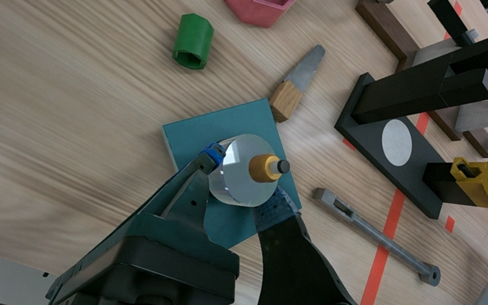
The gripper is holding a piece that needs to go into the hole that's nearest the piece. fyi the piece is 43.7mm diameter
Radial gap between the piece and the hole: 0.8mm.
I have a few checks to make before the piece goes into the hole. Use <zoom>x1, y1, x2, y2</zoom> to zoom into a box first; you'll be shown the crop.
<zoom>160, 100, 310, 250</zoom>
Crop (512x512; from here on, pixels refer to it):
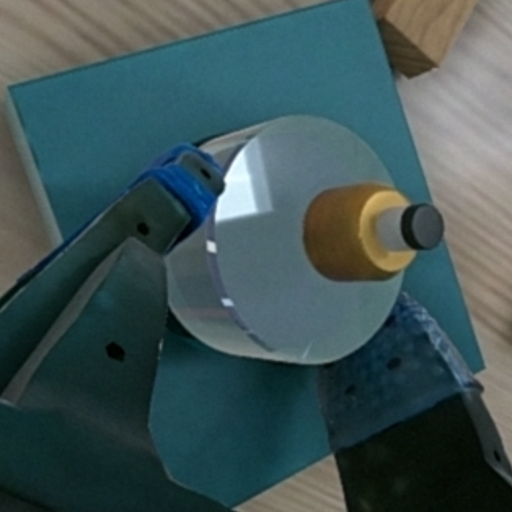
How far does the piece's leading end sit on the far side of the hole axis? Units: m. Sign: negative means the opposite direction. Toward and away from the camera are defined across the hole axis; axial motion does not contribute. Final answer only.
+0.0001
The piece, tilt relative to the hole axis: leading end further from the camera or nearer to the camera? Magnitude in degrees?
12° nearer
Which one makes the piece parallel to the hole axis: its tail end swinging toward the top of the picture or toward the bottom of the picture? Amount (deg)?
5° down
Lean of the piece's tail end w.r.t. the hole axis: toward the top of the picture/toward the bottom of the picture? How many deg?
5° up
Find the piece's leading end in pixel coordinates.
(251, 242)
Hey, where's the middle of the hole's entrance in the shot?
(241, 242)
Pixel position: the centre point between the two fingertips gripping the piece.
(283, 214)
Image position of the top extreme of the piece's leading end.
(252, 135)
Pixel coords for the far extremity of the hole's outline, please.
(339, 247)
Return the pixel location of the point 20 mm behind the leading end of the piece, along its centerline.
(312, 237)
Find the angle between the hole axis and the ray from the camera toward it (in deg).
20
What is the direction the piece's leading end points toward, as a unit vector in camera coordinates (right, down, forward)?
[-0.58, 0.12, 0.80]
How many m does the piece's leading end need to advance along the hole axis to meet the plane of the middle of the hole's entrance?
0.0054 m
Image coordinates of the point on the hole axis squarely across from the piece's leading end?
(250, 242)
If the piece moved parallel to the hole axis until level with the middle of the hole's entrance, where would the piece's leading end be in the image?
(241, 242)
